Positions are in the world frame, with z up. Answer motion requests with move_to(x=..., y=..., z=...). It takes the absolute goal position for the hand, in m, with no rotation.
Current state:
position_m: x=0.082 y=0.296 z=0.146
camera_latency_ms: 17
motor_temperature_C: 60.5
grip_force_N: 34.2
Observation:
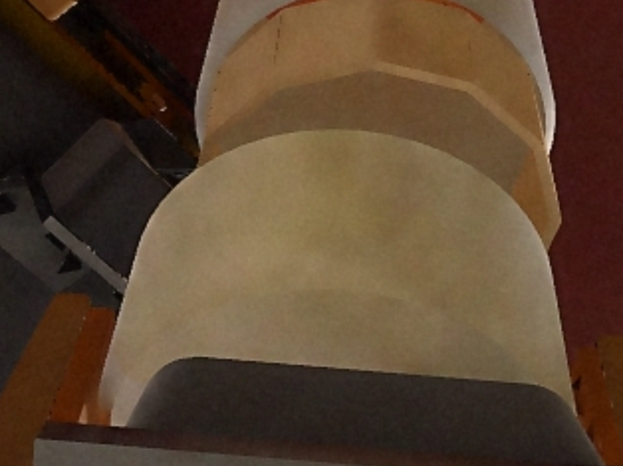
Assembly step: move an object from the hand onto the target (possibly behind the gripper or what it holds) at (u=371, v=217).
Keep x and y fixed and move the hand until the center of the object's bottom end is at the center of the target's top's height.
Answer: move_to(x=0.082, y=0.296, z=0.136)
